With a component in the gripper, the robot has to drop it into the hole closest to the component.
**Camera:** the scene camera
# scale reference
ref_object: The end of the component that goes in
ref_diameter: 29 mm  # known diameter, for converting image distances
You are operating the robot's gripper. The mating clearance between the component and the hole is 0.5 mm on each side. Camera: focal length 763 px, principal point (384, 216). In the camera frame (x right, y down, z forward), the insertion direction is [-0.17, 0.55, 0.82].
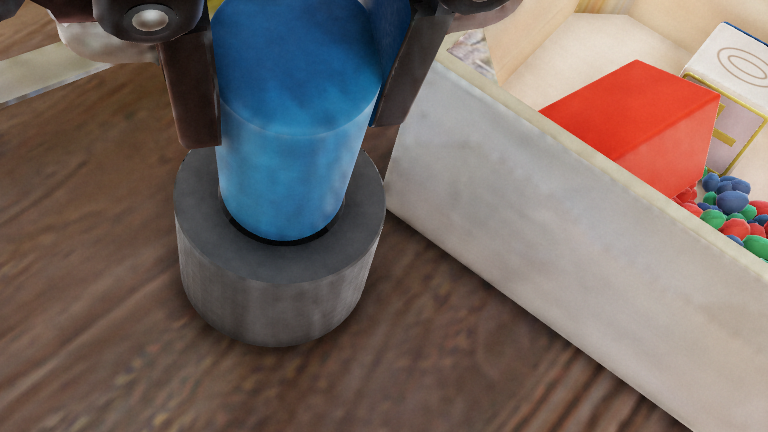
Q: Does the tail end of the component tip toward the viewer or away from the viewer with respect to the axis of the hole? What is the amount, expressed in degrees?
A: 16 degrees toward
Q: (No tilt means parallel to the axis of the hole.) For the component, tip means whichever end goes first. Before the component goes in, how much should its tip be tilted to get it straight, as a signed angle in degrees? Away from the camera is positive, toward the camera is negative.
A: -16°
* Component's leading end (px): (283, 181)
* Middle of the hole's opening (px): (282, 192)
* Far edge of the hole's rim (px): (287, 143)
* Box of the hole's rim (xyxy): [218, 143, 345, 246]
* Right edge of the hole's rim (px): (345, 199)
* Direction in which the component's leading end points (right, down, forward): [-0.16, 0.31, 0.94]
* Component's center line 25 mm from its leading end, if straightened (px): (290, 110)
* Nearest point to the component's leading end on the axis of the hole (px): (283, 180)
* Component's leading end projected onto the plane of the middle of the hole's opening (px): (282, 193)
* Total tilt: 16 degrees
